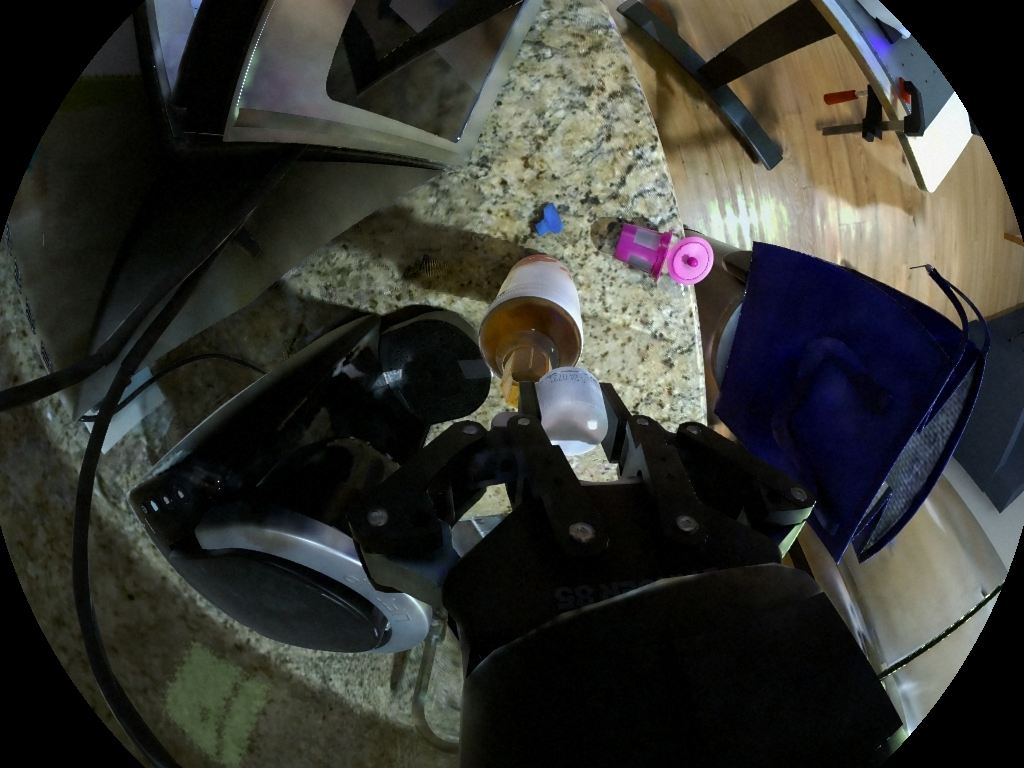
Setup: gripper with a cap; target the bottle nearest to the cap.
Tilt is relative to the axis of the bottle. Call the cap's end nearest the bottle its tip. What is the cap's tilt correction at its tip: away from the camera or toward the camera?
The tip needs 5° away from the camera.
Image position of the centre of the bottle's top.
(526, 390)
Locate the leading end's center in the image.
(567, 394)
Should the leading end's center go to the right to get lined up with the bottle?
no
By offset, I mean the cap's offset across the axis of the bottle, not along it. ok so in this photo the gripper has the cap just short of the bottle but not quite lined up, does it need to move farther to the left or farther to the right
farther to the left
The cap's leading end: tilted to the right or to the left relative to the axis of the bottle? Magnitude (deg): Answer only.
left, 3°
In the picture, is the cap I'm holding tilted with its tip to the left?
Yes
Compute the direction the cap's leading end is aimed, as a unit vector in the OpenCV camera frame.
[0.06, -0.58, 0.81]
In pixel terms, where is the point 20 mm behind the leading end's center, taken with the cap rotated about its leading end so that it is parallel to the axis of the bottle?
(568, 420)
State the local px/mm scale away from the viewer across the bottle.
1.8
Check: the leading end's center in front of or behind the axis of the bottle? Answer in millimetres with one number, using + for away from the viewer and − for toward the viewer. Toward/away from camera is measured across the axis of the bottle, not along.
-4.9
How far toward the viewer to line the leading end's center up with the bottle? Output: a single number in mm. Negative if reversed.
-4.9
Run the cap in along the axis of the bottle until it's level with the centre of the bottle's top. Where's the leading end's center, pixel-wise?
(567, 383)
